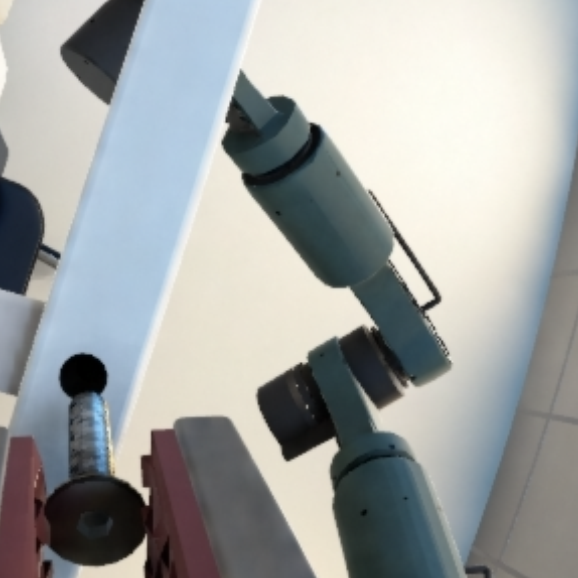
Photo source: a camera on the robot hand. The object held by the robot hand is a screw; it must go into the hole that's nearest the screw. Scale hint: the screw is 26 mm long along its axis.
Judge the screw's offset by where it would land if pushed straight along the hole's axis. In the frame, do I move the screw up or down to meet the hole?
up

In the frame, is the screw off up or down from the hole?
down

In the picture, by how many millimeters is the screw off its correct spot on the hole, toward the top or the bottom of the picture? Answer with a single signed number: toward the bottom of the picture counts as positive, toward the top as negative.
+3.3 mm

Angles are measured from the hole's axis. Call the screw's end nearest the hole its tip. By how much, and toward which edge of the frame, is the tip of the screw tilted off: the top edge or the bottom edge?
20° toward the top edge

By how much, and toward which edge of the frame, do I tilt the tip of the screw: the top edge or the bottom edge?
20° toward the bottom edge

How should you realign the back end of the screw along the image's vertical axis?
Tilt it up

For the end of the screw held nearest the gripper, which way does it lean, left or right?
right

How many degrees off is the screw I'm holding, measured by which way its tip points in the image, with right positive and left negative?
-2°

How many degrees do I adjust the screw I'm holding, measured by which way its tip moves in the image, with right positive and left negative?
2°

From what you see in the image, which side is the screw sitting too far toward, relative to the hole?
The right

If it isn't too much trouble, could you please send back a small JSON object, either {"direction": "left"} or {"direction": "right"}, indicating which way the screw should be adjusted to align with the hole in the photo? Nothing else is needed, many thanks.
{"direction": "left"}
